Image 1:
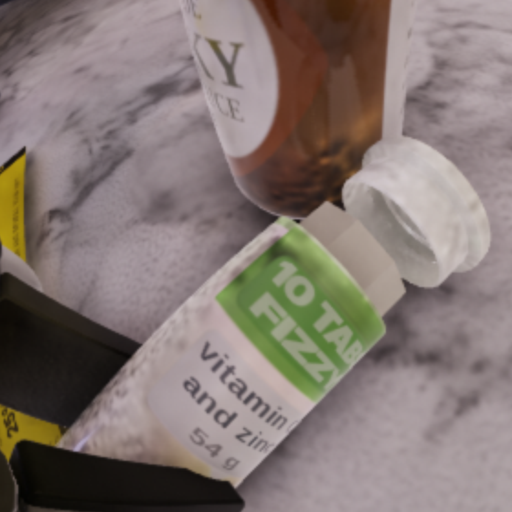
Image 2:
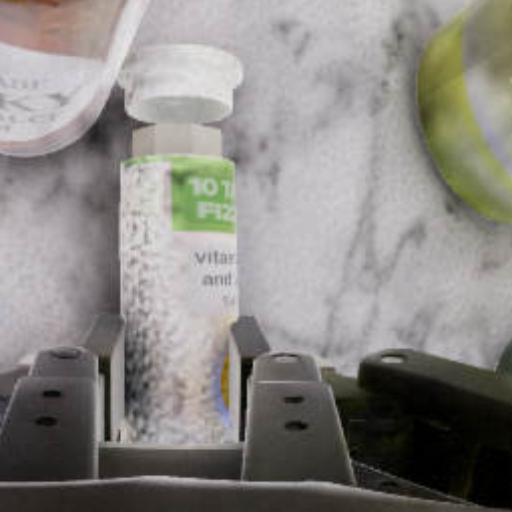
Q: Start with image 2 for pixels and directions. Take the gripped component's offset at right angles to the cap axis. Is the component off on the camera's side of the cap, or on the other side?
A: the camera's side
